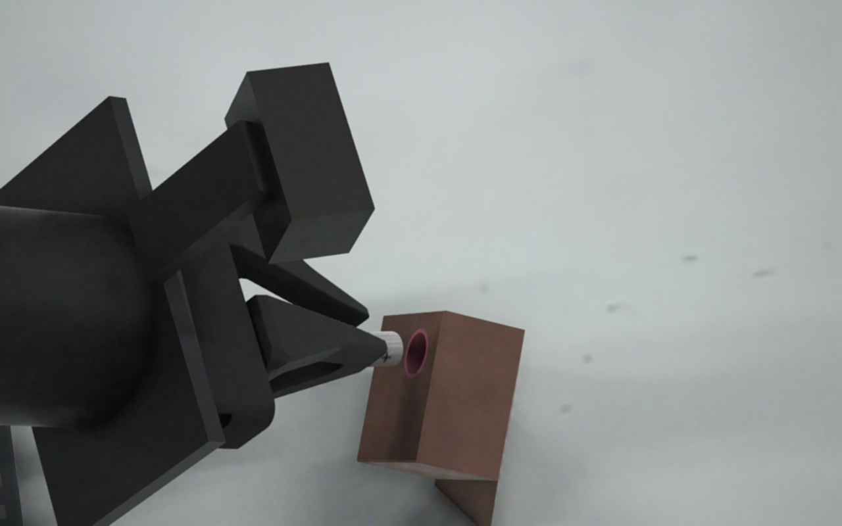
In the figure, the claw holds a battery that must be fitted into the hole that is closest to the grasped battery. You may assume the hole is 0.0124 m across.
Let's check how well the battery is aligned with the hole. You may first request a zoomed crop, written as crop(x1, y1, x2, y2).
crop(350, 320, 450, 420)
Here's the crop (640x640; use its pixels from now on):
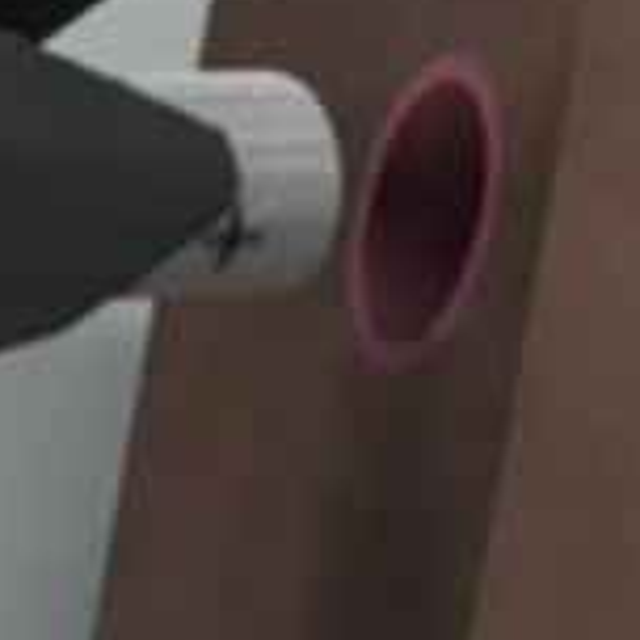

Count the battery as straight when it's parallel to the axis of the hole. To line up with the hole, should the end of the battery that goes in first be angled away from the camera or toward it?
toward

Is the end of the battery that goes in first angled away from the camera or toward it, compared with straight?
away

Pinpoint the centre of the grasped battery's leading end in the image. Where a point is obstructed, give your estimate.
(292, 183)

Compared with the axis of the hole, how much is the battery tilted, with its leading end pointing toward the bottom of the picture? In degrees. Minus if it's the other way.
-12

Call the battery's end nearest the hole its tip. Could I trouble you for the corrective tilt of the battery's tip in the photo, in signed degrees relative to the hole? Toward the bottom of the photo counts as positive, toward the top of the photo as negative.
+12°

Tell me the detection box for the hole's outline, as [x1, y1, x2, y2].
[362, 80, 487, 344]

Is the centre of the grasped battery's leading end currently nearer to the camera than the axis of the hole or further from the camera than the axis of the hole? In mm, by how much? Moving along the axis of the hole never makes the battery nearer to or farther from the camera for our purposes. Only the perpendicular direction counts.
0.2 mm nearer

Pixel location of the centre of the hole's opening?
(424, 212)

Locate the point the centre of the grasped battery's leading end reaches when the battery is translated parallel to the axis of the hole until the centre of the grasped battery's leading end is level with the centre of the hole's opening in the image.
(425, 215)

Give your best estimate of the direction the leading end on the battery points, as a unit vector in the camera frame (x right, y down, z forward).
[0.80, 0.00, 0.60]

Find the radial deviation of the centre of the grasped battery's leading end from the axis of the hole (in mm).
0.2
